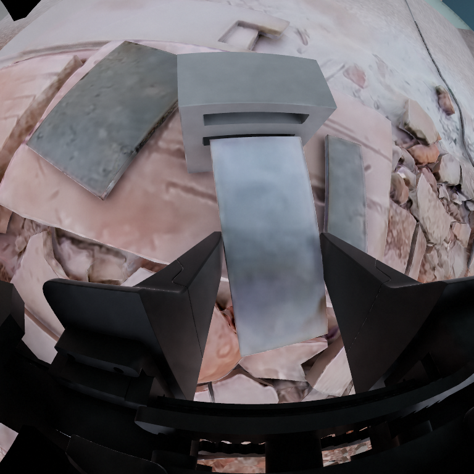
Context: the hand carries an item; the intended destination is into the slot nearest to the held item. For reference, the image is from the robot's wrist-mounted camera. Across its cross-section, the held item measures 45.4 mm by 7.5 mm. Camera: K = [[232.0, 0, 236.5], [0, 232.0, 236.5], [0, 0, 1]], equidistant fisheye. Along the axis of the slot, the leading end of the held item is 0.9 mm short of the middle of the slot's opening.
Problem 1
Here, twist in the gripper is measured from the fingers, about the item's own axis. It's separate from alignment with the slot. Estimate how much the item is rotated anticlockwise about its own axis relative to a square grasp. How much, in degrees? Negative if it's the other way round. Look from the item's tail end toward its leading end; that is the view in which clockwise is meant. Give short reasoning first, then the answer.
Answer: Across its leading end, its midline runs from (209, 142) to (297, 138)
Square in the fingers, that would run from (210, 145) to (299, 135)
So it's rolled about 8° clockwise
=> -8

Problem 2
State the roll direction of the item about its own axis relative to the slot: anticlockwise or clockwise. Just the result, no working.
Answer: Anticlockwise

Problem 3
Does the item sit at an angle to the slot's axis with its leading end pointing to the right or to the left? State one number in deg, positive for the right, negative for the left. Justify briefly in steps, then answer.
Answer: Leading end at (255, 139)
50 mm back along its center line: (272, 239)
If it were straight, that would be at (273, 239)
The difference has a component of 1.1 px to the left
At about 2.23 px/mm, that's 1.1 / 2.23 = 0.5 mm
Its tail end leans asin(0.5 / 50) = 1° that way, so its leading end points to the right
=> 1

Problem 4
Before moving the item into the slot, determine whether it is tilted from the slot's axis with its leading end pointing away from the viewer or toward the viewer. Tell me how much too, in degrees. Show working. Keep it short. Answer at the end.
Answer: If it were straight, the item would be seen about 61° from end-on
It's seen about 63° from end-on
Its tail end leans 63 - 61 = 2° away from the viewer, so its leading end points toward the viewer
=> Toward, 2°
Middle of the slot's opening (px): (249, 138)
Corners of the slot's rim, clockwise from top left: (202, 136), (295, 133), (289, 141), (202, 145)
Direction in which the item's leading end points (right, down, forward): [-0.14, -0.99, 0.07]
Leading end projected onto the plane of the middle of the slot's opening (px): (255, 137)
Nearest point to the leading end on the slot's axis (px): (249, 140)
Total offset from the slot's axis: 2.8 mm
